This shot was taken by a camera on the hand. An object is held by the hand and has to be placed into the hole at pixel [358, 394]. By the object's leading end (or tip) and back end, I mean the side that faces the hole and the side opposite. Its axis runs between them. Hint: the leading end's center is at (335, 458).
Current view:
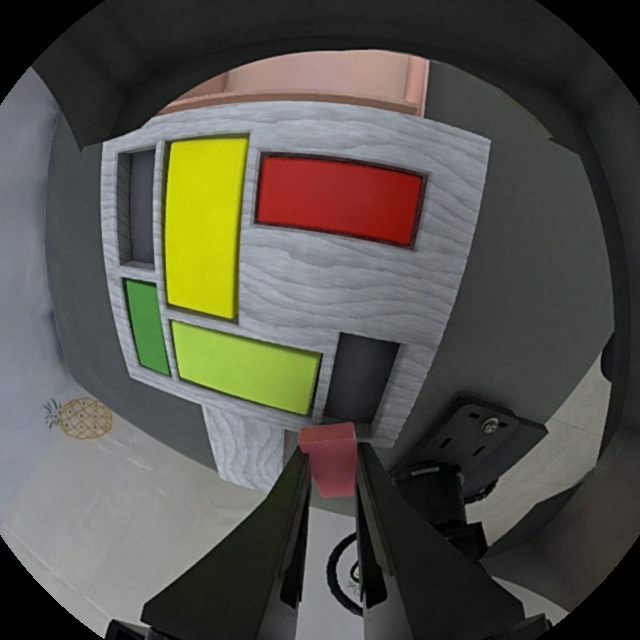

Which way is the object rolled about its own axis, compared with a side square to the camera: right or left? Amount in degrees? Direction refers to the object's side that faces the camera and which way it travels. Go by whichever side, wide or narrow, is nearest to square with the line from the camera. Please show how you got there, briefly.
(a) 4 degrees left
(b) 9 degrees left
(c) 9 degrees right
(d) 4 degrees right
Across its leading end, its midline runs from (312, 460) to (358, 455)
Square to the camera, that would run from (311, 458) to (358, 457)
So it's rolled about 9° left
=> b
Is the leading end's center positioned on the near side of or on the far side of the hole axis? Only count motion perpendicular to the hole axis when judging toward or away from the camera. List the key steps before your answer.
Leading end at (335, 458), hole at (358, 394)
Gap along the axis ≈ 7.5 mm
Pushed straight in, it lands at (337, 444)
Its miss has a component of 51.4 px to the far side
Scale that way ≈ 1.72 px/mm
Offset = 51.4 / 1.72 = 29.9 mm
=> Far side
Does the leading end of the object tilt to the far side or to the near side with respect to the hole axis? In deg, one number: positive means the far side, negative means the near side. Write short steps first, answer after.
Leading end at (335, 458)
10 mm back along its center line: (335, 478)
If it were straight, that would be at (332, 478)
The difference has a component of 0.1 px to the near side
At about 1.25 px/mm, that's 0.1 / 1.25 = 0.1 mm
Its back end leans asin(0.1 / 10) = 1° that way, so its leading end points to the far side
=> 1
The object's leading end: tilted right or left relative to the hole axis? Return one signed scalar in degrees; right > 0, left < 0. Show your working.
Leading end at (335, 458)
10 mm back along its center line: (335, 478)
If it were straight, that would be at (332, 478)
The difference has a component of 3.3 px right
At about 2.64 px/mm, that's 3.3 / 2.64 = 1.2 mm
Its back end leans asin(1.2 / 10) = 7° that way, so its leading end points left
=> -7
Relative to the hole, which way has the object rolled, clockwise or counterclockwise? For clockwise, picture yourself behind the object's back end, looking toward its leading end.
Counterclockwise
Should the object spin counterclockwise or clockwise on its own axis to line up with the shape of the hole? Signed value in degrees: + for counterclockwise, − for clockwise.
-19
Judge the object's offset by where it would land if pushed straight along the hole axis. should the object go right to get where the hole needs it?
yes
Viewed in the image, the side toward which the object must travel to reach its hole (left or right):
Right
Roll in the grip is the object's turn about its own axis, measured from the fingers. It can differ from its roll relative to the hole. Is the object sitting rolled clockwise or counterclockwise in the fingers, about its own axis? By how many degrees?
Counterclockwise, 10 degrees
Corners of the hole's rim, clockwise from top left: (338, 331), (408, 344), (372, 438), (318, 429)
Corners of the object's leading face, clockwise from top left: (299, 426), (352, 420), (363, 480), (322, 484)
